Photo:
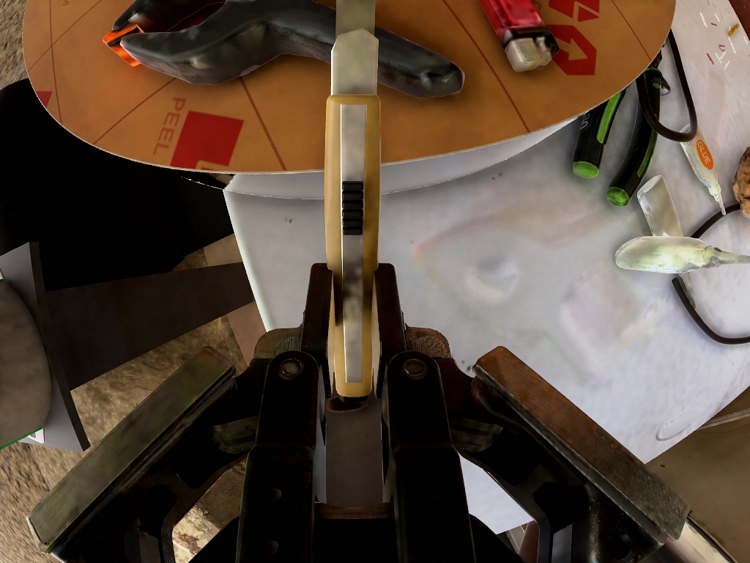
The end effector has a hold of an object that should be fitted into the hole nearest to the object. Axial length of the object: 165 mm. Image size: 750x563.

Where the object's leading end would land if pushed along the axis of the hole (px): (355, 402)
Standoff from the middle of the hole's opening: 3.8 mm
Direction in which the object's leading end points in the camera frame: [-0.03, 0.82, 0.58]
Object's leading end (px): (354, 396)
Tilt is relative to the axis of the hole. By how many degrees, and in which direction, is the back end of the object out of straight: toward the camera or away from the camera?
14°, toward the camera
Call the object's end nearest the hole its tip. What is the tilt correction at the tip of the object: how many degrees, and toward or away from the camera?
14° toward the camera
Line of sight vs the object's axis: 36°
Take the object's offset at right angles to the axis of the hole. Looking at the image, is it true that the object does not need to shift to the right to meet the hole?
Yes
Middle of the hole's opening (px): (347, 402)
